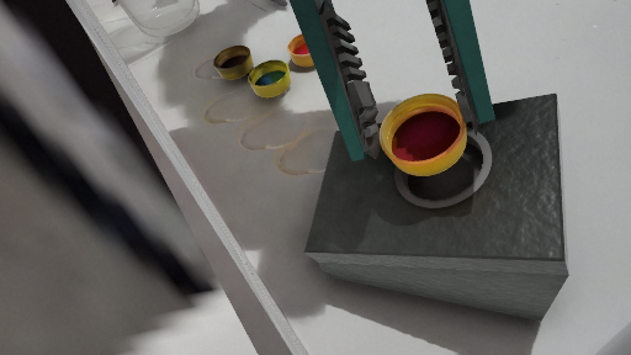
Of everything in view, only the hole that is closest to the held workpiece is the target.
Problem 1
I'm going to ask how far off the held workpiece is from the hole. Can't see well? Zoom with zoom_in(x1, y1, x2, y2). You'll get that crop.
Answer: zoom_in(360, 90, 520, 250)
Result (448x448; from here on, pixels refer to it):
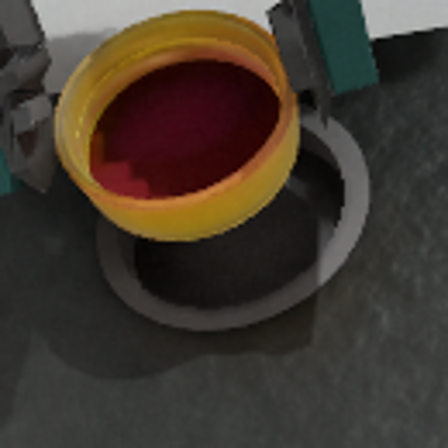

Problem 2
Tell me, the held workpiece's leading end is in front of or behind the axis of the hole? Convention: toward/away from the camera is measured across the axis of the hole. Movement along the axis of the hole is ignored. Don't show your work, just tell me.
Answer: Behind

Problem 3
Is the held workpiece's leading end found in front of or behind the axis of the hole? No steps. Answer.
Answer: Behind

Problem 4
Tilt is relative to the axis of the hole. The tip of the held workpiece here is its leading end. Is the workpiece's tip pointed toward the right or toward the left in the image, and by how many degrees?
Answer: Toward the left, 4.8°

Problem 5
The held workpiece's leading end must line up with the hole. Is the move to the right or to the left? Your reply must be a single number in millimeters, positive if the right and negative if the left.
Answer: 0.2

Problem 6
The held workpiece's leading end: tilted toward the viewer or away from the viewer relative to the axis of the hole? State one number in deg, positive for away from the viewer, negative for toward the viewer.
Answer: 5.4

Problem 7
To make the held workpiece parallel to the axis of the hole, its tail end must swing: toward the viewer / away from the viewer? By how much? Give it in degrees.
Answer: 5.4° away
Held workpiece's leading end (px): (189,152)
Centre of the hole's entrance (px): (224,208)
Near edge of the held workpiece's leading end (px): (235,231)
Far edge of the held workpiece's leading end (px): (147,82)
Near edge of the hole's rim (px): (274,291)
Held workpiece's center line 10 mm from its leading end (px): (169,105)
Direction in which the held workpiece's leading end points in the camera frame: [0.44, 0.47, 0.76]
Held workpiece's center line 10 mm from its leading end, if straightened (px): (159,103)
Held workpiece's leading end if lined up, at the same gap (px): (198,164)
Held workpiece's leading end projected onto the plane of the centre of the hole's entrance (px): (215,196)
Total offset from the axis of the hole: 2.2 mm
